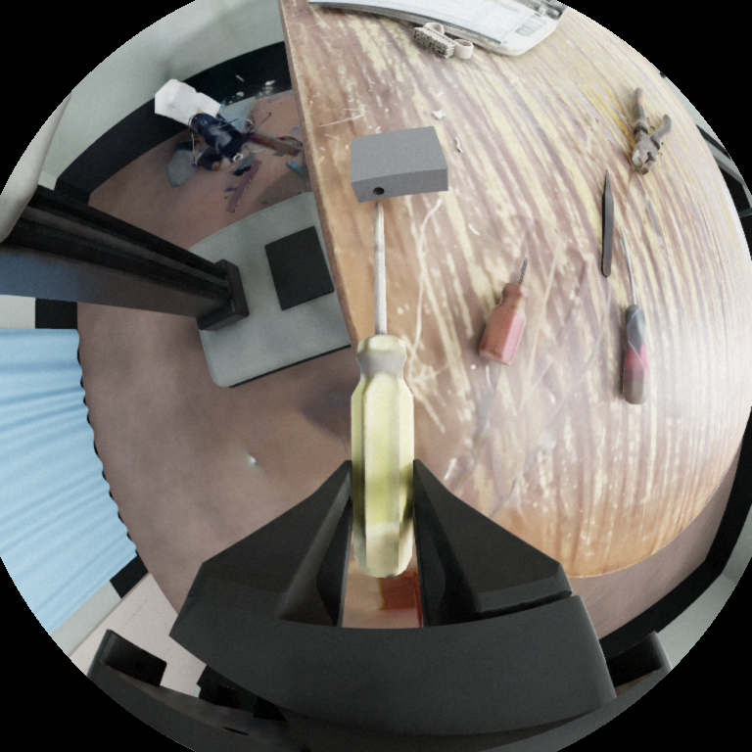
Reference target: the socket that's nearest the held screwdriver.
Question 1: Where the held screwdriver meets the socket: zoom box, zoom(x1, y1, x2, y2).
zoom(320, 170, 420, 270)
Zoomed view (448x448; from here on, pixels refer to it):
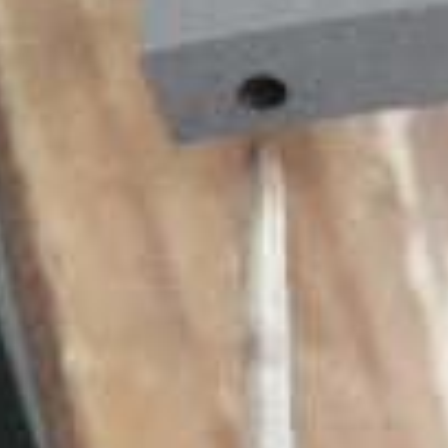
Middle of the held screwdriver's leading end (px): (259, 143)
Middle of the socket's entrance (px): (262, 93)
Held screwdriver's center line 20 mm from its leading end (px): (261, 286)
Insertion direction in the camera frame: [-0.04, -0.98, 0.19]
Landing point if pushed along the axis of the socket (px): (256, 104)
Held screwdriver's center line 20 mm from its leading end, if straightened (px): (266, 277)
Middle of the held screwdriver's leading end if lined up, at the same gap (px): (264, 132)
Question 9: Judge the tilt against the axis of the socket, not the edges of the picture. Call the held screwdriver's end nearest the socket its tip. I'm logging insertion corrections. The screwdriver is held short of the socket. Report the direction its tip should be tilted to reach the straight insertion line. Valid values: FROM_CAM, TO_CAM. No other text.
FROM_CAM
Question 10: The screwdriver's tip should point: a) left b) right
a
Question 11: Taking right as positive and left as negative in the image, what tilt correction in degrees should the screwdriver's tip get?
-2°
